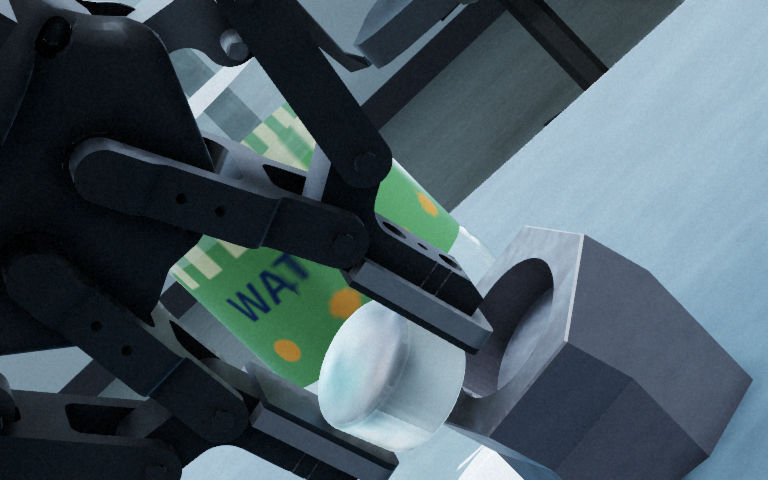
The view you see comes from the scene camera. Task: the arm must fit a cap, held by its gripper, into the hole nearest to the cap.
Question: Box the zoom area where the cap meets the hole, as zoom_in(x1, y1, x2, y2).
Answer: zoom_in(280, 90, 670, 480)
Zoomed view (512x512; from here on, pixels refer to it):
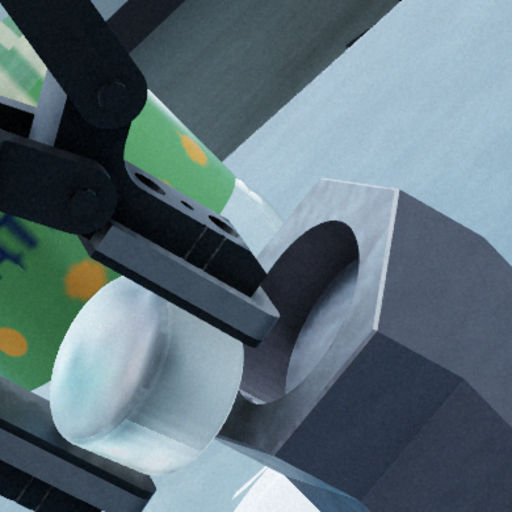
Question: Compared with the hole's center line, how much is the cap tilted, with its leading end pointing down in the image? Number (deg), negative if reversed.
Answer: -1
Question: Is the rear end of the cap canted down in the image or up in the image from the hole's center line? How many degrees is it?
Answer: down, 1°
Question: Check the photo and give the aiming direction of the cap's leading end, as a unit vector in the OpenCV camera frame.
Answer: [0.76, 0.39, 0.51]
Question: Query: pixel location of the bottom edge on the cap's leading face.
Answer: [146, 474]
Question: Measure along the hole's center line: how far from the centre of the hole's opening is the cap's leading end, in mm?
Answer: 12.1 mm
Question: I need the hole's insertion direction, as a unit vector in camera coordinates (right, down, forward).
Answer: [0.81, 0.44, 0.39]
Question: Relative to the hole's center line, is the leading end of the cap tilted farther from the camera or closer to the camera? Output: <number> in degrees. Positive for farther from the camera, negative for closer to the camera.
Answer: 8
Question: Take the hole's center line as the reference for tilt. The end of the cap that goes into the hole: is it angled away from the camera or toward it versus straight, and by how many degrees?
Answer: Away from the camera, 8°
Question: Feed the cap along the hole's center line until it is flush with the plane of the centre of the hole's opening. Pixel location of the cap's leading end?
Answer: [242, 421]
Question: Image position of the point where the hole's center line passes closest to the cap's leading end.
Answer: [241, 281]
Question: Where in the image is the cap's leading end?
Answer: [187, 392]
